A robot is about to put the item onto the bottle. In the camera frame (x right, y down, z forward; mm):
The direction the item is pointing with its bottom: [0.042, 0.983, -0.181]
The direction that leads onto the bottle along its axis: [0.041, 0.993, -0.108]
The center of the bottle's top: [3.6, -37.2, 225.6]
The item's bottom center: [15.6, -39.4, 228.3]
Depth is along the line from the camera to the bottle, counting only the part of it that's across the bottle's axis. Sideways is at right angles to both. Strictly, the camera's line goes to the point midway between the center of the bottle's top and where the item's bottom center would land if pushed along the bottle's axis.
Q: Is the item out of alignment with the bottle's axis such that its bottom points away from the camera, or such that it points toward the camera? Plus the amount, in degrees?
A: Toward, 4 degrees

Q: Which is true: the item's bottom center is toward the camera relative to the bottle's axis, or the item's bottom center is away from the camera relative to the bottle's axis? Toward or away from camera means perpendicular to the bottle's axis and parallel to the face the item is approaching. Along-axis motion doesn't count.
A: Away

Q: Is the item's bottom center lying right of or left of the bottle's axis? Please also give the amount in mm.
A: Right, 12 mm
